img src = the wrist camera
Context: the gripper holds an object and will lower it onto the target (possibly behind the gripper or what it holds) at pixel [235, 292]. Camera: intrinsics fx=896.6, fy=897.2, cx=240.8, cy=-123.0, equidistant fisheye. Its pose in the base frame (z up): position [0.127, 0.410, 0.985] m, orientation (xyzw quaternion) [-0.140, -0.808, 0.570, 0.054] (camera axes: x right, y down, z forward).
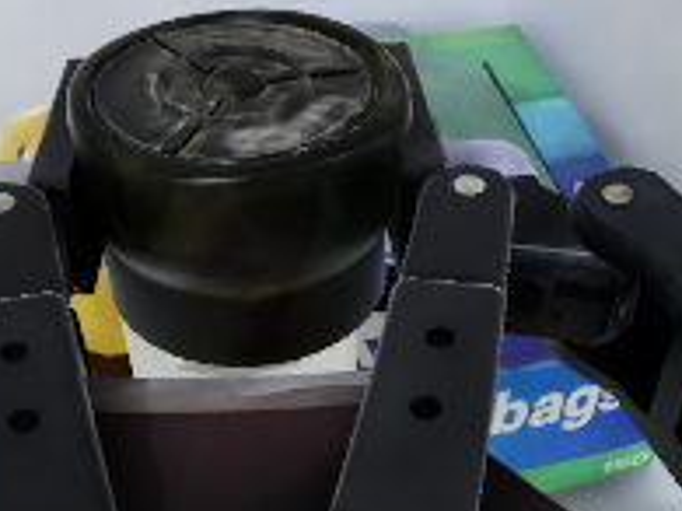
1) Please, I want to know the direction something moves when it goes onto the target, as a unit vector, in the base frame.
[0.00, 0.00, -1.00]
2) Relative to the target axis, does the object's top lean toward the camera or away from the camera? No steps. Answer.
Away
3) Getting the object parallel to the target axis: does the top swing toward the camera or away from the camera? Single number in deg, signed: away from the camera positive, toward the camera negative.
-4
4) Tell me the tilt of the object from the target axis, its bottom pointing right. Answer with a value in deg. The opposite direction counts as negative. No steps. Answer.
-1
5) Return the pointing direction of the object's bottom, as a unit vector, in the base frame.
[0.03, 0.06, -1.00]
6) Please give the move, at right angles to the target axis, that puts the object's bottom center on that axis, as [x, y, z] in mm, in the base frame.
[2.4, -0.2, 0.0]
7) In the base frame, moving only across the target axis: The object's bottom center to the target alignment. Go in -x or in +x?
+x
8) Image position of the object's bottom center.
[247, 273]
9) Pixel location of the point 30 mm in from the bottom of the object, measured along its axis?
[236, 128]
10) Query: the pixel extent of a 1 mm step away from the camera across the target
4.1
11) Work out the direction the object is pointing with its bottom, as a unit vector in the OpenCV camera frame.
[0.06, 0.96, 0.29]
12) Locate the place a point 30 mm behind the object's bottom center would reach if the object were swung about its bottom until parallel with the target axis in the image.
[233, 136]
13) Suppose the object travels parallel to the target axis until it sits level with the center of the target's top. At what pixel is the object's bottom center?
[248, 290]
